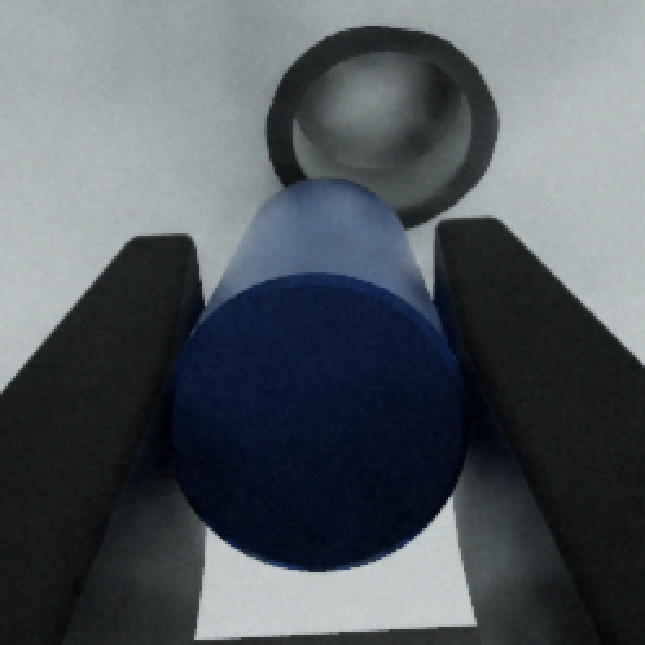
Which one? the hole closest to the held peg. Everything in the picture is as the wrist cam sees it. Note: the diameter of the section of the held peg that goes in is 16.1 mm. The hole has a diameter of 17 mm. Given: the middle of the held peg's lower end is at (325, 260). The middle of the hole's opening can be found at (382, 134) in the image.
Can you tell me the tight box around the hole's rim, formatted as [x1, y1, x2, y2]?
[293, 52, 473, 211]
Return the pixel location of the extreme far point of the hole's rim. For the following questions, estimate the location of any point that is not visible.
(388, 211)
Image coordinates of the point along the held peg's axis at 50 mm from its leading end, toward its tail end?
(316, 422)
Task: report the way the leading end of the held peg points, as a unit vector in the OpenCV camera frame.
[0.02, -0.05, 1.00]
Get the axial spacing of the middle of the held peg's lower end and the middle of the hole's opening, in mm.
5 mm
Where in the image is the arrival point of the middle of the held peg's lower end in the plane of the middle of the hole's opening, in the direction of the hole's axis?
(324, 233)
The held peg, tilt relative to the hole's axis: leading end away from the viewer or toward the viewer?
away
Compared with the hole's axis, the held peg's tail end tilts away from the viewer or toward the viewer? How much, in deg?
toward, 25°
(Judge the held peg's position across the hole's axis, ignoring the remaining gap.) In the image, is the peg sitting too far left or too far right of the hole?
Left
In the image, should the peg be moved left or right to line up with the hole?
Right
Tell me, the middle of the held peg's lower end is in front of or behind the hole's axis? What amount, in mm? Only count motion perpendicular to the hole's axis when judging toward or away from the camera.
behind, 11 mm
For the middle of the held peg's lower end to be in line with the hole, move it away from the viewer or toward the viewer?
toward
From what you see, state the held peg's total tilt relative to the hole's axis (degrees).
25°
